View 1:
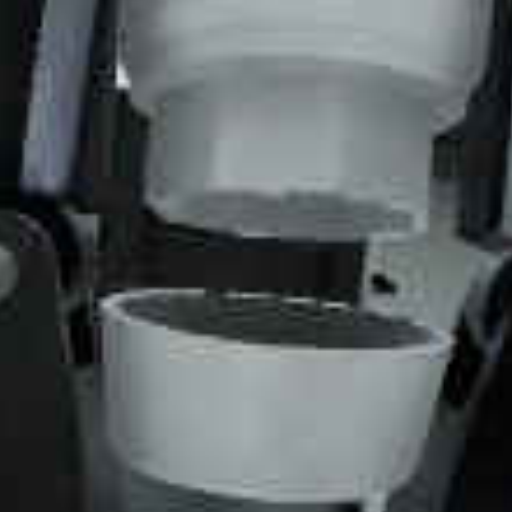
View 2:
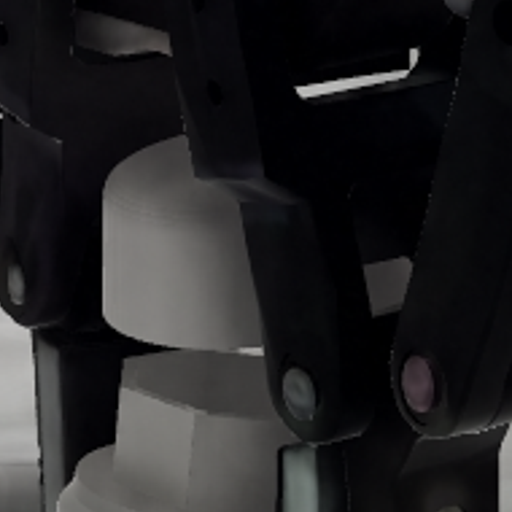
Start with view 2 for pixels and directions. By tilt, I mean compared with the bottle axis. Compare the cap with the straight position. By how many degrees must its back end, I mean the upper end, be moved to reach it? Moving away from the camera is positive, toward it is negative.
+7.3°
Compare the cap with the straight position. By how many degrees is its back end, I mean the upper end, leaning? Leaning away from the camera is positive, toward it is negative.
-7.3°
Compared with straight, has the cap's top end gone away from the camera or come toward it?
Toward
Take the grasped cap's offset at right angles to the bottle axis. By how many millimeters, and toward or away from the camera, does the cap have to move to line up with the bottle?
1.5 mm toward the camera.
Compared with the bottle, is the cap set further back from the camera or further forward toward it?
Further back
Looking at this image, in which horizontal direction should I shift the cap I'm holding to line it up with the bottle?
To the left.
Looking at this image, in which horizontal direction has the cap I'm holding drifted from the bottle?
To the right.
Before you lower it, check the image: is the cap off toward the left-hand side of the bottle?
No
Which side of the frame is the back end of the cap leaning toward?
Left
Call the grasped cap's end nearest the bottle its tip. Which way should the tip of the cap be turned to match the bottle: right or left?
Left
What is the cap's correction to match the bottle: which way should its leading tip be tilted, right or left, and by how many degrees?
Left, 11.5 degrees
